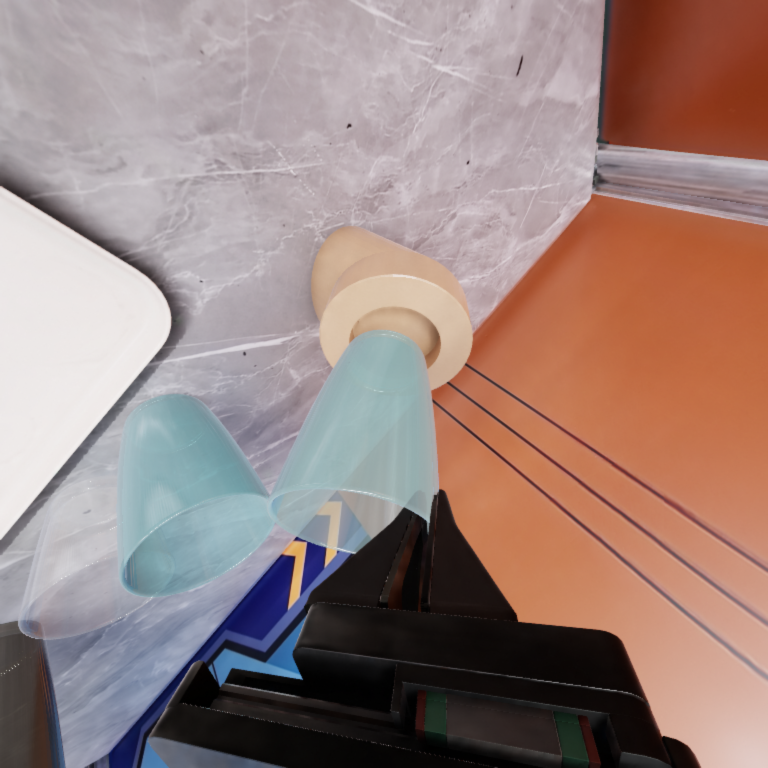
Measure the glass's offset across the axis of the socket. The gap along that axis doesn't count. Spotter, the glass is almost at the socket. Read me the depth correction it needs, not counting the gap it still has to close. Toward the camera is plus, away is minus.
+6.8 mm

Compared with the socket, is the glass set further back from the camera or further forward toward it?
Further back

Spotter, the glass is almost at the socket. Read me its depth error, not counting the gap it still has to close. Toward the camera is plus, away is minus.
-6.8 mm

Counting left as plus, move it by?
-5.4 mm

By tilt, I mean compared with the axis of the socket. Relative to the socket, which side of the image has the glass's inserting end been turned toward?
Right

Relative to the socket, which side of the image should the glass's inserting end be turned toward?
Left
